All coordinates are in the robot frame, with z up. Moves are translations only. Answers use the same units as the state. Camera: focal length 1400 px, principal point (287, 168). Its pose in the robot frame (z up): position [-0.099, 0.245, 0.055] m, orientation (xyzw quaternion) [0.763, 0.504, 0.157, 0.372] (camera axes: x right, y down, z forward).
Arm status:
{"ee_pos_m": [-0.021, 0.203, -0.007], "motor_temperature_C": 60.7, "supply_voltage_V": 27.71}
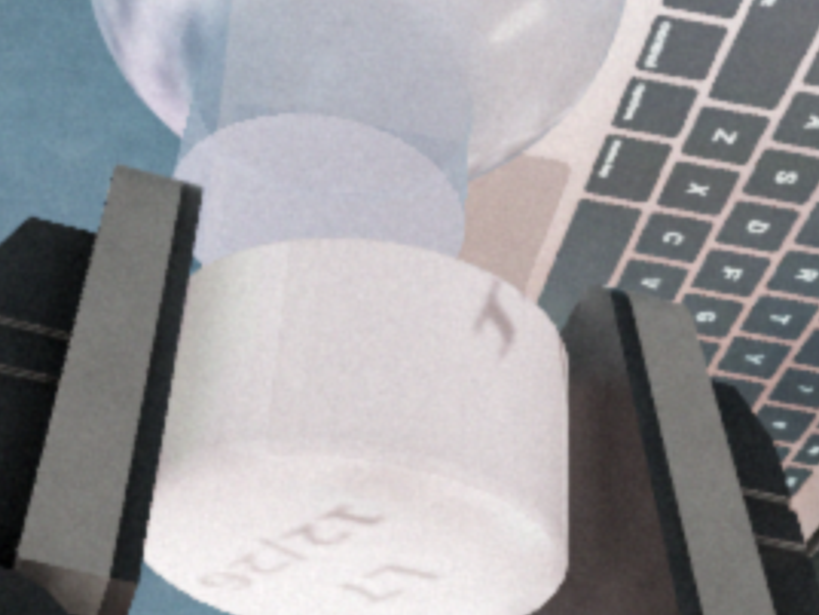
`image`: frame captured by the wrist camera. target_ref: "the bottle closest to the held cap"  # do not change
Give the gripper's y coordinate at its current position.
0.203 m
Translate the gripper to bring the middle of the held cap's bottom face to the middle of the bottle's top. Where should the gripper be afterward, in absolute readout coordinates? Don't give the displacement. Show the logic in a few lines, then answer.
Now at [-0.021, 0.203, -0.007]
Move by [-0.001, -0.006, -0.015]
x: -0.021 - 0.001 = -0.022
y: 0.203 - 0.006 = 0.197
z: -0.007 - 0.015 = -0.022
Final answer: [-0.022, 0.197, -0.022]
